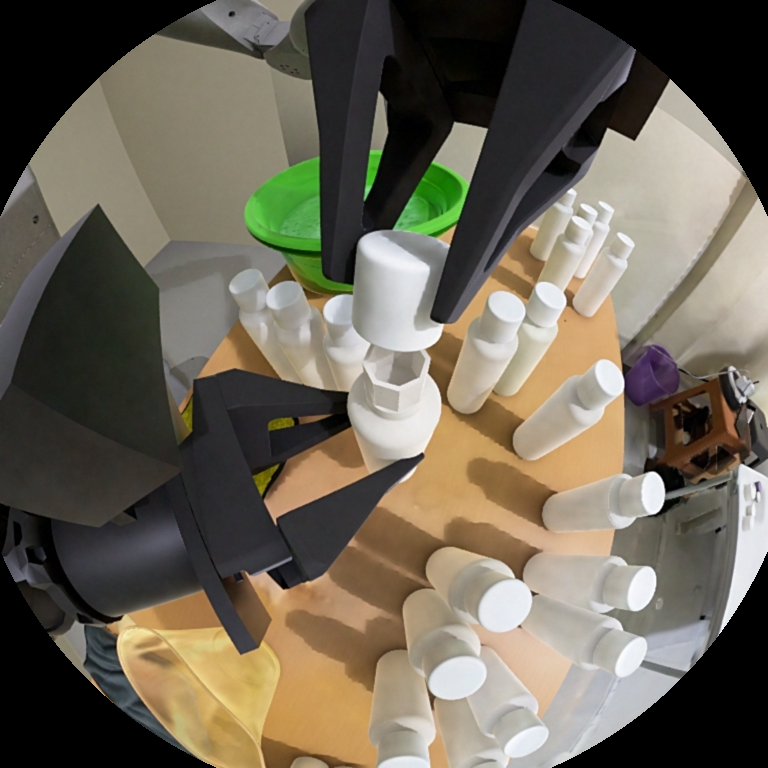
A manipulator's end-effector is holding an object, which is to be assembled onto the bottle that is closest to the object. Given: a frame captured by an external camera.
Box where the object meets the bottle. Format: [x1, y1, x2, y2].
[270, 170, 520, 420]
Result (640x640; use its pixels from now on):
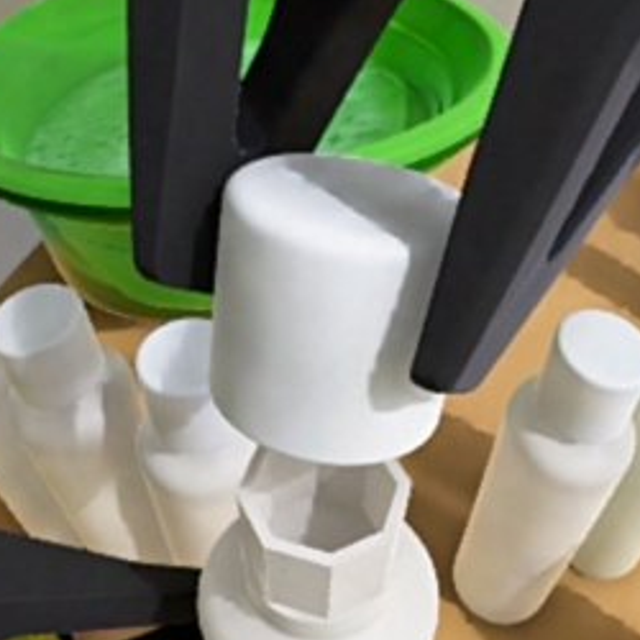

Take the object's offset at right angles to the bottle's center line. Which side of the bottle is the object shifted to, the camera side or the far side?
The far side, 6.5 mm.

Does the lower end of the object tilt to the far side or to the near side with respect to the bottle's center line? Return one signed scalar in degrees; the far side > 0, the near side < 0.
-15

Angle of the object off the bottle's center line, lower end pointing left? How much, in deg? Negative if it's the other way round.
7

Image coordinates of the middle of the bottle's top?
(323, 486)

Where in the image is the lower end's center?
(324, 389)

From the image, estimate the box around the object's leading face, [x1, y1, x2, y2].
[208, 329, 437, 467]

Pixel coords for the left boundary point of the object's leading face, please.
(208, 376)

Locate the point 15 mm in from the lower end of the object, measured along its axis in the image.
(346, 266)

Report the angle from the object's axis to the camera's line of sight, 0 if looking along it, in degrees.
55

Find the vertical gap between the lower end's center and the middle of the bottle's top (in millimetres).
9.4

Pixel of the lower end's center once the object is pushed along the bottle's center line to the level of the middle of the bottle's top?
(323, 440)
